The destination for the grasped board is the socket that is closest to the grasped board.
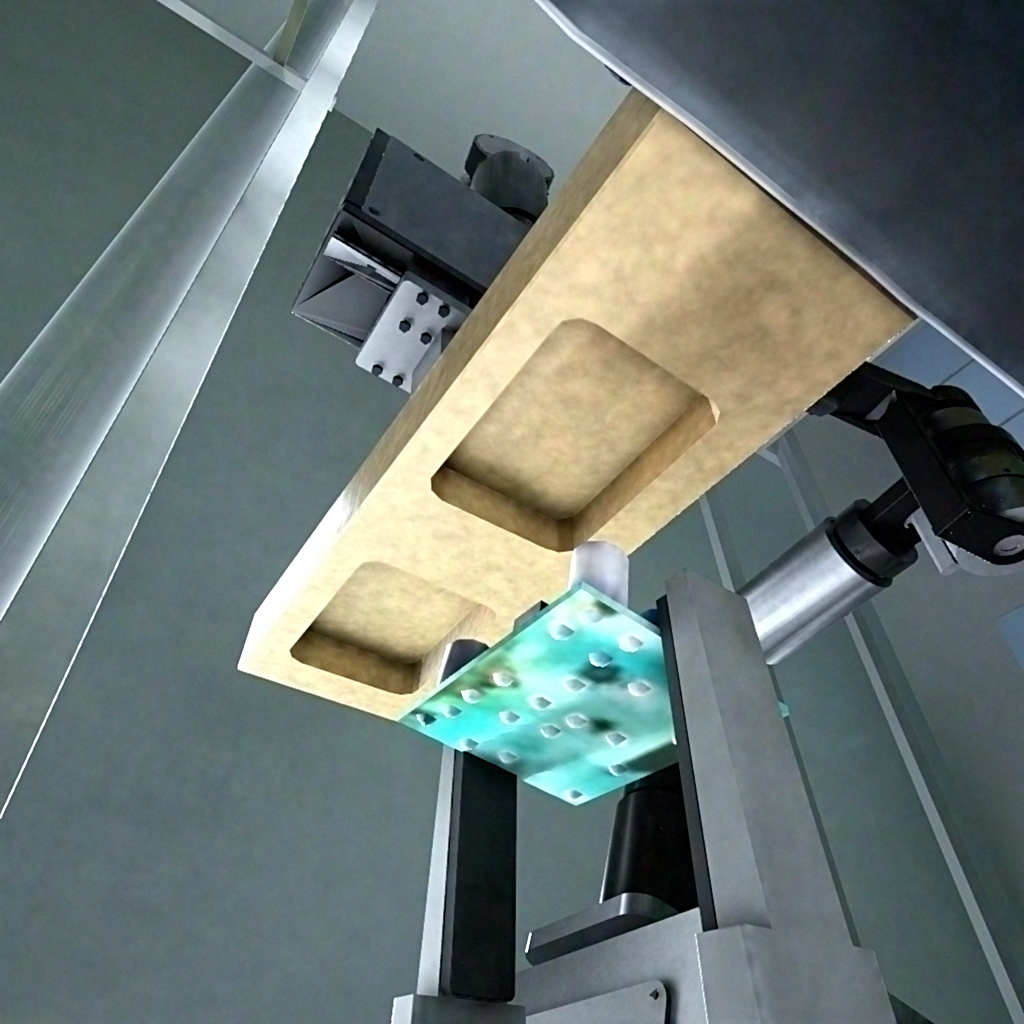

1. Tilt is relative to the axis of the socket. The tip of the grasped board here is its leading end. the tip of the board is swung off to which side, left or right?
right
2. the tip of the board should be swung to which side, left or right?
left
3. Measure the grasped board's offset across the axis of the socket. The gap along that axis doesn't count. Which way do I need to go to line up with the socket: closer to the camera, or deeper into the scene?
Closer to the camera.
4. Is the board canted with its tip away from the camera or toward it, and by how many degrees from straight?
Tip away from the camera, 2°
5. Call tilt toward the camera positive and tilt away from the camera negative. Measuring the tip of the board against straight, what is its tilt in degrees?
-2°
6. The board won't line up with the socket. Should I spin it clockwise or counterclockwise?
Spin it 2° counterclockwise.
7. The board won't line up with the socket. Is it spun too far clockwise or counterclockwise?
It's spun 2° too far clockwise.
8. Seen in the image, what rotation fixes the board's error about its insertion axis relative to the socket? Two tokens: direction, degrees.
anticlockwise 2
